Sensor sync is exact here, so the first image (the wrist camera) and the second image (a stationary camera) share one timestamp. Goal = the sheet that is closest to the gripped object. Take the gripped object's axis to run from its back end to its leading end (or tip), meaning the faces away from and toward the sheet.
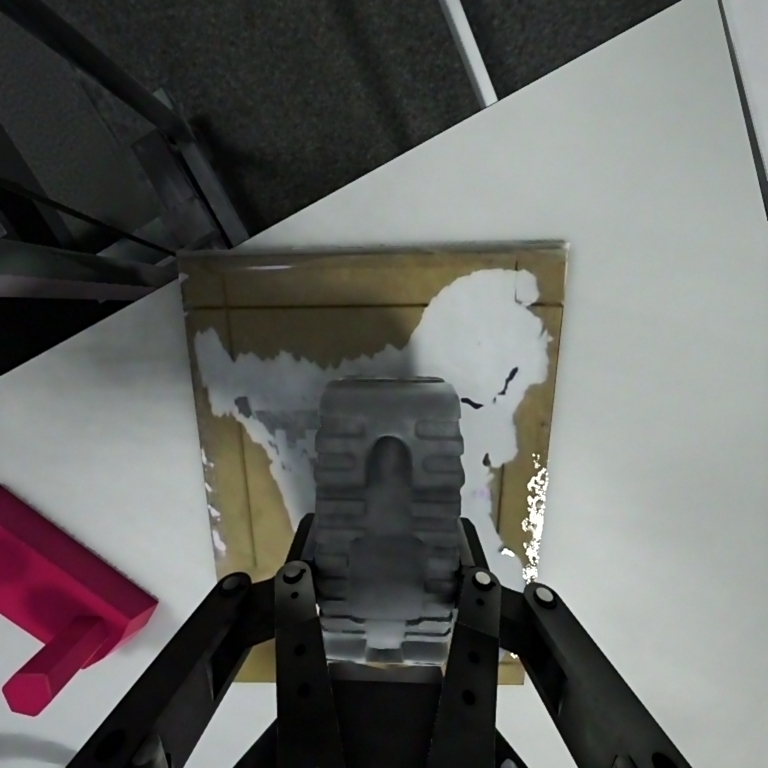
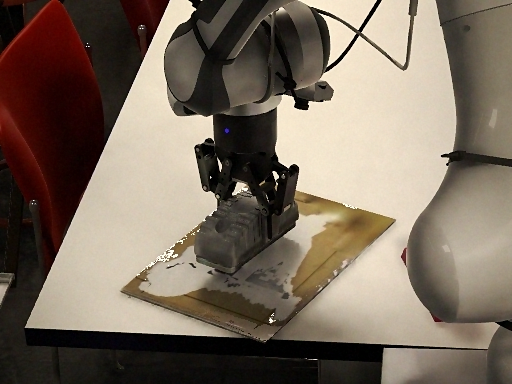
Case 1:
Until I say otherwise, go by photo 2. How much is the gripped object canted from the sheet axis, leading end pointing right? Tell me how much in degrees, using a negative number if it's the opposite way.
-2
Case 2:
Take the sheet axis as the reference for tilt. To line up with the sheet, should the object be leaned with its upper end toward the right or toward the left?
Its upper end should be leaned toward the left.
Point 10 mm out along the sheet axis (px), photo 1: (371, 508)
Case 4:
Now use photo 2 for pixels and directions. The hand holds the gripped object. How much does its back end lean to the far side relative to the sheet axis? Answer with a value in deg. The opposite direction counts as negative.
3
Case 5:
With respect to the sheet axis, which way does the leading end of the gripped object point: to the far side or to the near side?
Near side
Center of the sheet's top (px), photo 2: (260, 253)
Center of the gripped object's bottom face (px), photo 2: (246, 243)
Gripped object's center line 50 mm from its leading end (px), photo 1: (389, 577)
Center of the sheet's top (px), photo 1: (372, 499)
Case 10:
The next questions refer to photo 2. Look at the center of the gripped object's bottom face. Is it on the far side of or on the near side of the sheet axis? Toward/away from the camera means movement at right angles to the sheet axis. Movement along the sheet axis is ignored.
Near side
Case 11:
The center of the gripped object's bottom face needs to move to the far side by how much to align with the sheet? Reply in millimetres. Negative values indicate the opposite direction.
3.7
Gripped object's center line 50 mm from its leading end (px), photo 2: (245, 206)
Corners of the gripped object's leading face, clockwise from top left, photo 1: (336, 373), (448, 376), (432, 599), (341, 597)
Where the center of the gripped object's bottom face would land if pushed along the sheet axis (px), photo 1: (389, 480)
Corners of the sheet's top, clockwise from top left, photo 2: (117, 290), (255, 176), (396, 219), (266, 343)
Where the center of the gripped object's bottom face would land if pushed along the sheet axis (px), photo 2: (247, 256)
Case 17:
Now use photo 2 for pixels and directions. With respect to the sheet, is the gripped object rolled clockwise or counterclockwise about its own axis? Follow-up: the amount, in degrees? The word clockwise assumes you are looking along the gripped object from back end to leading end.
Clockwise, 1 degree
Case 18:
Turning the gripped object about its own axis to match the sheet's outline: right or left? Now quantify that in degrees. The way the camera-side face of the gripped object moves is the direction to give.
Right, 1 degree
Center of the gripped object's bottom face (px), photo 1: (389, 498)
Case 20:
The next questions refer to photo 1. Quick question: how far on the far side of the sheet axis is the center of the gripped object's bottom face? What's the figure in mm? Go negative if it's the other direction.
-13.1
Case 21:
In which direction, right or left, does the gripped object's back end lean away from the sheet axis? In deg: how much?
Right, 1 degree
